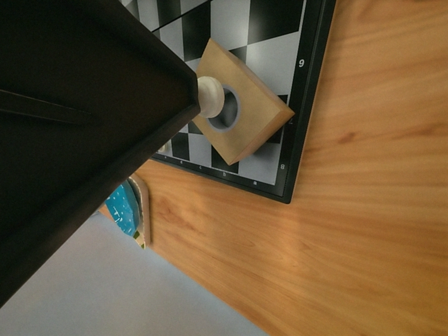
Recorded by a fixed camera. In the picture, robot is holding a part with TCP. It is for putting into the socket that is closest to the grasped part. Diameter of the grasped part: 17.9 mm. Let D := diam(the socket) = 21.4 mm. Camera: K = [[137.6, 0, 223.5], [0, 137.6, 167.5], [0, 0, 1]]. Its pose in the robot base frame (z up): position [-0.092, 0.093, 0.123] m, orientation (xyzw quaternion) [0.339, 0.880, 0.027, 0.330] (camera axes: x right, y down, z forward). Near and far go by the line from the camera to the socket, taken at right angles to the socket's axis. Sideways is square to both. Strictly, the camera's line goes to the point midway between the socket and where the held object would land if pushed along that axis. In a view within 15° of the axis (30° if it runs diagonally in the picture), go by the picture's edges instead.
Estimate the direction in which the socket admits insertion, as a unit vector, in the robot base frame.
[0.00, 0.00, -1.00]

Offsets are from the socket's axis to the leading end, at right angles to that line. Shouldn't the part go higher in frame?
No

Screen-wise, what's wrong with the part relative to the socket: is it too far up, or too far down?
It's too far up on the screen.

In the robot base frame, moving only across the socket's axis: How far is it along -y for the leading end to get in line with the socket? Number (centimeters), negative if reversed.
-0.33

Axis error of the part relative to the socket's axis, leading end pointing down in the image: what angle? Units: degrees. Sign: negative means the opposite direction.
-3

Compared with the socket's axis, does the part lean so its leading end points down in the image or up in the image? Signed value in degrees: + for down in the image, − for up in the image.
-3

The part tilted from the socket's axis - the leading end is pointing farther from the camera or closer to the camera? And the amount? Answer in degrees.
closer, 2°

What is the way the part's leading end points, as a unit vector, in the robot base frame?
[-0.07, 0.01, -1.00]
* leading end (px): (210, 98)
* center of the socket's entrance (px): (220, 109)
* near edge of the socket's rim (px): (237, 112)
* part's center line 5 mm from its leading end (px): (203, 97)
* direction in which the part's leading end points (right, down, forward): [0.60, -0.31, 0.74]
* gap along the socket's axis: 0.86 cm
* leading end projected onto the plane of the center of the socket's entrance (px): (220, 100)
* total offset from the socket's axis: 0.47 cm
